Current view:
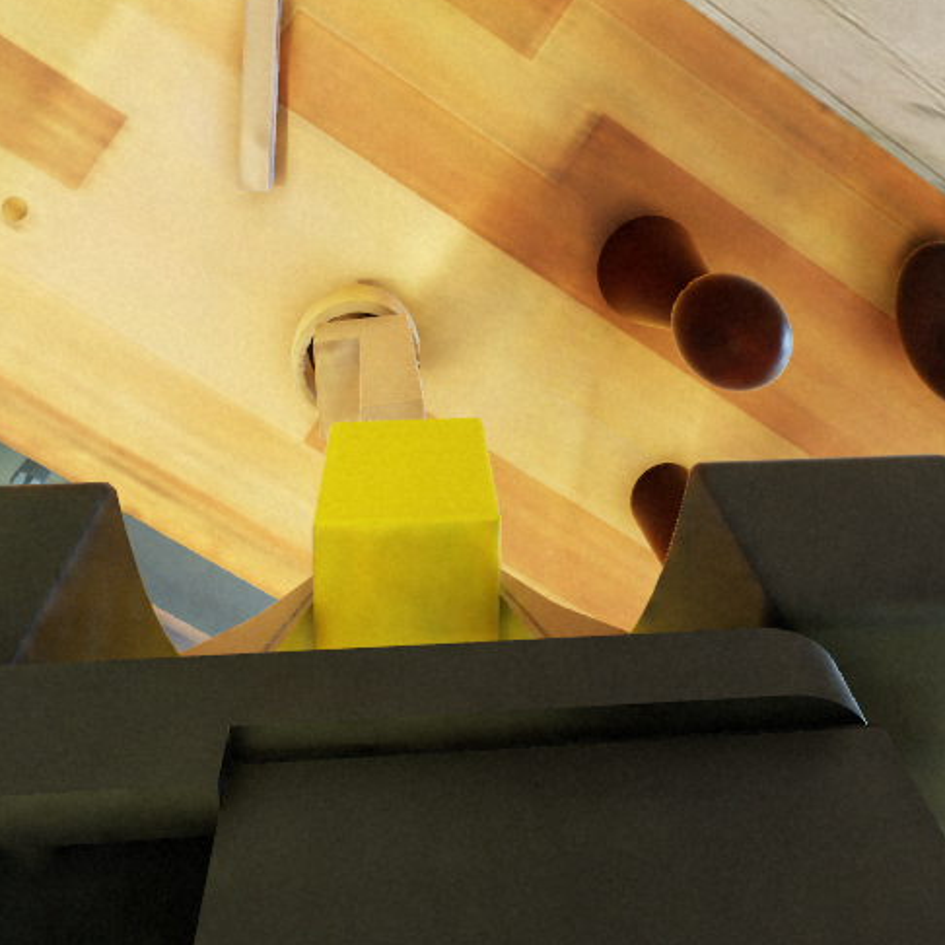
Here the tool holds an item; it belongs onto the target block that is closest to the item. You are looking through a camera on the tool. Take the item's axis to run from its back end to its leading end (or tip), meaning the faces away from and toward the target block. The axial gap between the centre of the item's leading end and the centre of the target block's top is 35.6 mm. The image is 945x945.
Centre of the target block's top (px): x=395, y=461
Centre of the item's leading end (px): x=406, y=565
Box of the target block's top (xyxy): [358, 397, 432, 527]
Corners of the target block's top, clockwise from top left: x=358, y=406, x=422, y=397, x=432, y=516, x=368, y=527
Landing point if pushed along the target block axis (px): x=396, y=461
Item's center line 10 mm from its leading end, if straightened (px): x=410, y=604

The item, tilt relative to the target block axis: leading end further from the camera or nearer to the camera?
Nearer

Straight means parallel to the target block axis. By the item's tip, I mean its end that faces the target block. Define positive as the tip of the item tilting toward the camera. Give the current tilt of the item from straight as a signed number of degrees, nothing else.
3

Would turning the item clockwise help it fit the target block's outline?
No.

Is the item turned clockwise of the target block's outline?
Yes.
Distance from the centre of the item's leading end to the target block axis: 0 mm
